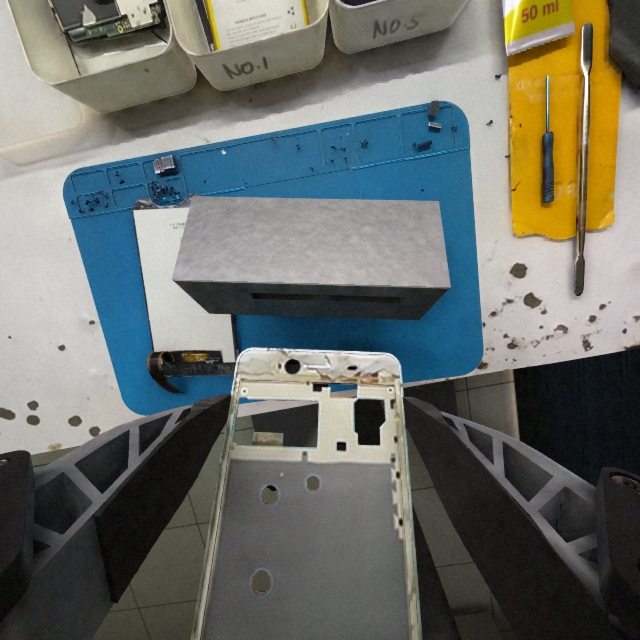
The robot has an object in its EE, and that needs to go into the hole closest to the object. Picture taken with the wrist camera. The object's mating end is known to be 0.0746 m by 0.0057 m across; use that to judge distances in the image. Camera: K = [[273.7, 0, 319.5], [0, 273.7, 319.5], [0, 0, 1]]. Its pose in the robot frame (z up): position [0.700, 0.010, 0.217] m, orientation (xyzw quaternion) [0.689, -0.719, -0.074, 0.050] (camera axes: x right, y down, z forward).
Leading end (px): (319, 351)
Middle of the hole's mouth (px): (326, 298)
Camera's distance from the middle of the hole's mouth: 13.8 cm
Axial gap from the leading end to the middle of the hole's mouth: 27.3 mm
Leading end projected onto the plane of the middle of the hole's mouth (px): (321, 298)
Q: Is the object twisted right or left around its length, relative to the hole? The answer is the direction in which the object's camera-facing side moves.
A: Right
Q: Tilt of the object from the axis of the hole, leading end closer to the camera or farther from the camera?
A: Farther
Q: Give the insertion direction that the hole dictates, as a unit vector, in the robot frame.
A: [0.86, -0.06, -0.50]
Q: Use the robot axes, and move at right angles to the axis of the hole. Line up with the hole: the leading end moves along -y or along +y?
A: -y
